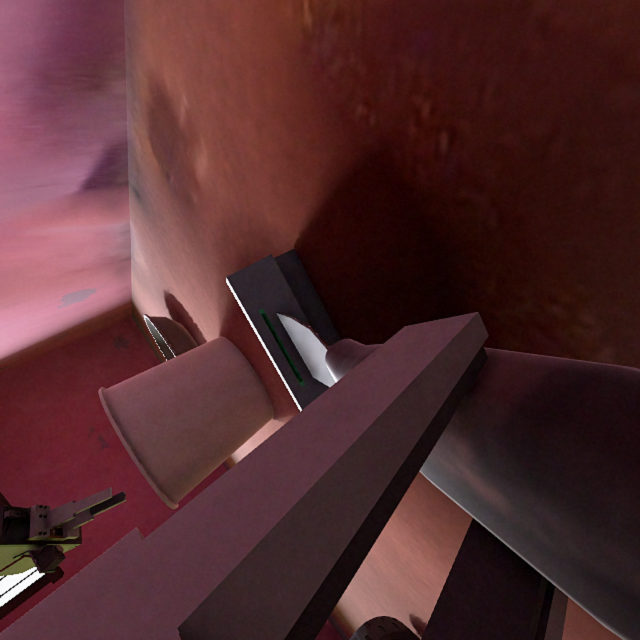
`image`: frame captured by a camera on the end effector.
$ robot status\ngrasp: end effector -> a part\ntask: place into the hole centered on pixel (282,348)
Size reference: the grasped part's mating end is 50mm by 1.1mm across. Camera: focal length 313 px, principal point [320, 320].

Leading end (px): [295, 345]

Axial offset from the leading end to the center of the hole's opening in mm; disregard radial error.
Can't tell exactly from nearly end-on: about 0 to 15 mm. A look from the side would settle it.

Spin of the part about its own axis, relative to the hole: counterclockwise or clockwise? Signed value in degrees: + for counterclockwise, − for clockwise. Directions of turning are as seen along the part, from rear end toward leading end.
1

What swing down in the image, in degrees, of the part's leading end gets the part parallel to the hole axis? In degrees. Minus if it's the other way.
0

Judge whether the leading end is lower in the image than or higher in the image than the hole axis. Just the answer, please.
Higher

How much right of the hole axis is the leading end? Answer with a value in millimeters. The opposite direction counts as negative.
8.4

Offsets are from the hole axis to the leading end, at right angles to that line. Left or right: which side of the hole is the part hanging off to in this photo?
right
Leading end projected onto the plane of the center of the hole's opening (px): [295, 345]
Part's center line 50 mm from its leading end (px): [316, 355]
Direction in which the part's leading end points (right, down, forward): [-0.28, -0.02, 0.96]
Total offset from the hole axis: 8.6 mm
